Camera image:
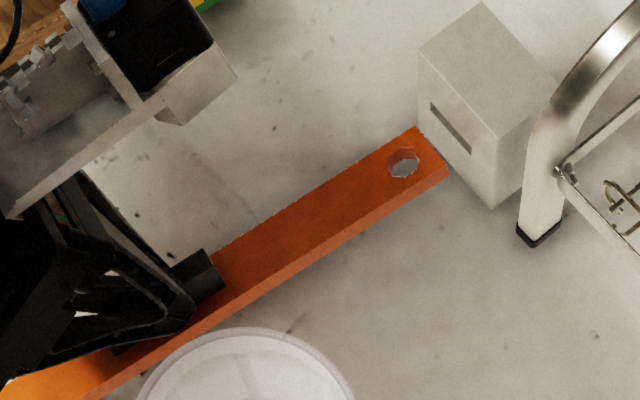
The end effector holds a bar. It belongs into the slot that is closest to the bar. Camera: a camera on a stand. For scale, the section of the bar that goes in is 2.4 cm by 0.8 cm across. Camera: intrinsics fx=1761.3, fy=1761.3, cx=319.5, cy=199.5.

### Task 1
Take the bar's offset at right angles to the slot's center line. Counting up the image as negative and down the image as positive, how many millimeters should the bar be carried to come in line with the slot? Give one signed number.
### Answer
-2 mm
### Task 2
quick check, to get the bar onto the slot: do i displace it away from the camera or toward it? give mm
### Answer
away from the camera, 2 mm
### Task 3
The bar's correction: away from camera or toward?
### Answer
Away from the camera.
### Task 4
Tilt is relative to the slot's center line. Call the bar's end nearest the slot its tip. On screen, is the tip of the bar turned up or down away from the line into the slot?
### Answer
down
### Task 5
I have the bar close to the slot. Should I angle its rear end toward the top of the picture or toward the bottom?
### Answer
Bottom
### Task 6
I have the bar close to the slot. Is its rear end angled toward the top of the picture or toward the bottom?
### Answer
Top
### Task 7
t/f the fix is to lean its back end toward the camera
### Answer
true
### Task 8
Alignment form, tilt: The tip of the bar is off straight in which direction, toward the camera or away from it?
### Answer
The tip is off straight by 5° toward the camera.
